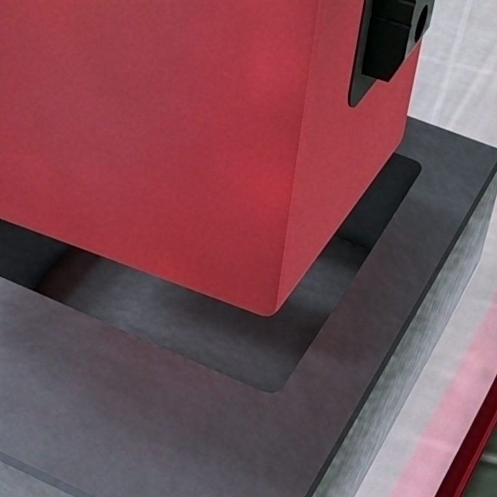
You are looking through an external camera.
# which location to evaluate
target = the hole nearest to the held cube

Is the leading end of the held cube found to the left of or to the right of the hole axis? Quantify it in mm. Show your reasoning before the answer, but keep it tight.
Bottom at [184, 168], hole at [199, 205]
Gap along the axis ≈ 16.7 mm
Pushed straight in, it lands at [186, 225]
Its miss has a component of 13.5 px to the left
Scale that way ≈ 4.59 px/mm
Offset = 13.5 / 4.59 = 2.9 mm
Answer: 2.9 mm left
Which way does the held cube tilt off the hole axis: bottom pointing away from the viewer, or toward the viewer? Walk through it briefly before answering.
Bottom at [184, 168]
30 mm back along its center line: [190, 35]
If it were straight, that would be at [178, 49]
The difference has a component of 15.4 px away from the viewer
At about 3.32 px/mm, that's 15.4 / 3.32 = 4.6 mm
Its top leans asin(4.6 / 30) = 9° that way, so its bottom points toward the viewer
Answer: toward
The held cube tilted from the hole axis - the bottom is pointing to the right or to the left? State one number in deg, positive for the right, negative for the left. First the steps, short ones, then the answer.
Bottom at [184, 168]
30 mm back along its center line: [190, 35]
If it were straight, that would be at [178, 49]
The difference has a component of 12.9 px to the right
At about 5.4 px/mm, that's 12.9 / 5.4 = 2.4 mm
Its top leans asin(2.4 / 30) = 5° that way, so its bottom points to the left
Answer: -5
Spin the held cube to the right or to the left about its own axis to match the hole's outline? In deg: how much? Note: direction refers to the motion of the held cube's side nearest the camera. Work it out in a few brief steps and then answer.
Across its bottom, its midline runs from [32, 116] to [344, 224]
Matched to the hole, that would run from [37, 112] to [341, 228]
So it's rolled about 3° to the right
Answer: 3° left
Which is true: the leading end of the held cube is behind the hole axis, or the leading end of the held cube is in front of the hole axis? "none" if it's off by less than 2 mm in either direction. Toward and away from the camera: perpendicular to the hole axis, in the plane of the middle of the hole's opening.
in front
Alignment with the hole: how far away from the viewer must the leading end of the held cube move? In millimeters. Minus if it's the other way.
+6.1
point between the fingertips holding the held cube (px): [184, 19]
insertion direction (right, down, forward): [-0.07, 0.62, 0.78]
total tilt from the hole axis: 10°
